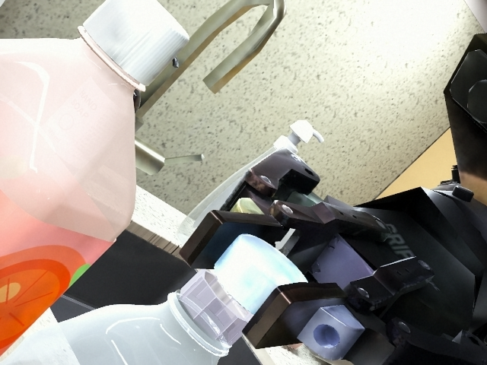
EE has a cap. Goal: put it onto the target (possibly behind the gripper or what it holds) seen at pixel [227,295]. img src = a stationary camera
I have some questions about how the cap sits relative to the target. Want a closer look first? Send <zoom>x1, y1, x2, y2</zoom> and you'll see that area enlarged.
<zoom>140, 205, 300, 365</zoom>
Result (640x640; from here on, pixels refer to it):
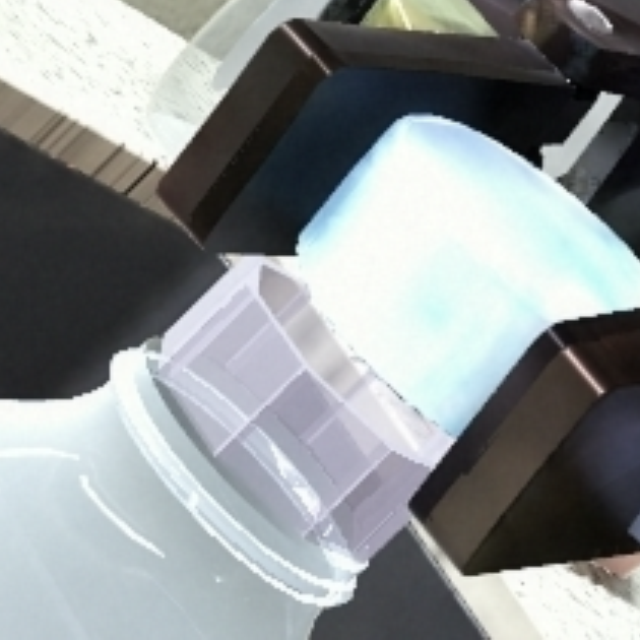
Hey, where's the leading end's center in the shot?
[443, 354]
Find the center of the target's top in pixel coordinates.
[350, 363]
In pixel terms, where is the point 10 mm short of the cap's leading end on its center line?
[514, 269]
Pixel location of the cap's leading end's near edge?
[400, 400]
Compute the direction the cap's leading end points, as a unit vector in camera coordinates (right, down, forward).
[-0.61, 0.76, 0.24]
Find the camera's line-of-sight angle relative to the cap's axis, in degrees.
71.5 degrees
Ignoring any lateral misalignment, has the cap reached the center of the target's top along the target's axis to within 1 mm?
No
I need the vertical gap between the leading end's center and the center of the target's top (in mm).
7.4 mm
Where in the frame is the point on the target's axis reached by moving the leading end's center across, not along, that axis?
[409, 305]
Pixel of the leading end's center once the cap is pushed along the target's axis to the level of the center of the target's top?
[383, 412]
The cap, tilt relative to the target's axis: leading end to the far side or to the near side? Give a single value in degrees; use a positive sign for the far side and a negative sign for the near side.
6.6
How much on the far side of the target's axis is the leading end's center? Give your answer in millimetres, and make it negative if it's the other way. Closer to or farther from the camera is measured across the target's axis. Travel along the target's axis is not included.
-3.8
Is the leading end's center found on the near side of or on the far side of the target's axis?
Near side
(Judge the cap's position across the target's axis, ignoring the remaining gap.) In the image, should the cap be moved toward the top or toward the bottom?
Top
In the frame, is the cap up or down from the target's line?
It's down from the line in the frame.
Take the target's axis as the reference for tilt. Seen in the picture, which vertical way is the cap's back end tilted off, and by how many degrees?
Up, 5.8°
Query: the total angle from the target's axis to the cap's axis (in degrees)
8.8 degrees
